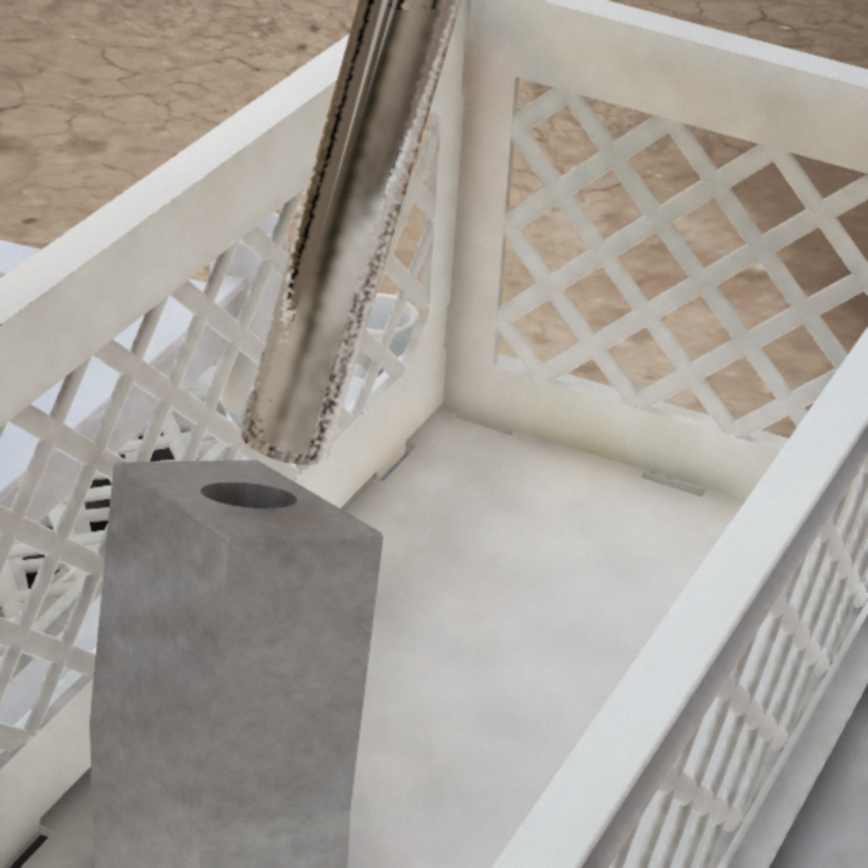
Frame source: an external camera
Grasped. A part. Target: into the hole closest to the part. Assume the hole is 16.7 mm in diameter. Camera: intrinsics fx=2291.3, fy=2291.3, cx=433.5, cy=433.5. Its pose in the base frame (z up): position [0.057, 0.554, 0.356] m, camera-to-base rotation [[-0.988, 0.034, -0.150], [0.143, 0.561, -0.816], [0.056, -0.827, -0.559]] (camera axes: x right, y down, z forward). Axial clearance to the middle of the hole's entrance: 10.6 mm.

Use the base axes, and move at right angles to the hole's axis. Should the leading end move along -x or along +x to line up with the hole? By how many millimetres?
+x, 4.8 mm
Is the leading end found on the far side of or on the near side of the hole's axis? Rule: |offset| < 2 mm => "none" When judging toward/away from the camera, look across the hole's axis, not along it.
near side
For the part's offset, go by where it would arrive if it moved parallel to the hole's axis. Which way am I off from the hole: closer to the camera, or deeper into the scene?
Closer to the camera.
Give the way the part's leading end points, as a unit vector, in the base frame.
[0.24, 0.14, -0.96]
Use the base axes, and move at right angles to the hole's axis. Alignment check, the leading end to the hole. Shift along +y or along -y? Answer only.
-y
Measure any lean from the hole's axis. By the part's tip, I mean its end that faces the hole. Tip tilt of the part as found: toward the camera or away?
As found, the tip is tilted 11.0° away from the camera.
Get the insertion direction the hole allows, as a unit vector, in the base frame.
[0.12, 0.35, -0.93]
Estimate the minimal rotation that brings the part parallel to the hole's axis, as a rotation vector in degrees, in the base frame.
[12, 6, 4]
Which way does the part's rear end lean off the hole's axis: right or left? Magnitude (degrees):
right, 8.6 deg
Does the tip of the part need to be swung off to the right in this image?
Yes.
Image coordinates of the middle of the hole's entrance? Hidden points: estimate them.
(248, 495)
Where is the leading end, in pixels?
(284, 443)
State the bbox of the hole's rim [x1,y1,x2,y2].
[200, 482, 297, 508]
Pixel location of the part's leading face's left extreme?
(240, 432)
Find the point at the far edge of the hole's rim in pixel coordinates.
(250, 483)
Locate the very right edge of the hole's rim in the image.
(297, 500)
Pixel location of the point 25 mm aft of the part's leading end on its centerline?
(322, 311)
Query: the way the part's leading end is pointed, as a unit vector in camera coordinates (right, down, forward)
[-0.27, 0.88, 0.38]
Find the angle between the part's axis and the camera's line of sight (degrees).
66.2 deg
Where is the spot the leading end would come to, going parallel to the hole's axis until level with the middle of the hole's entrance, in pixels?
(278, 503)
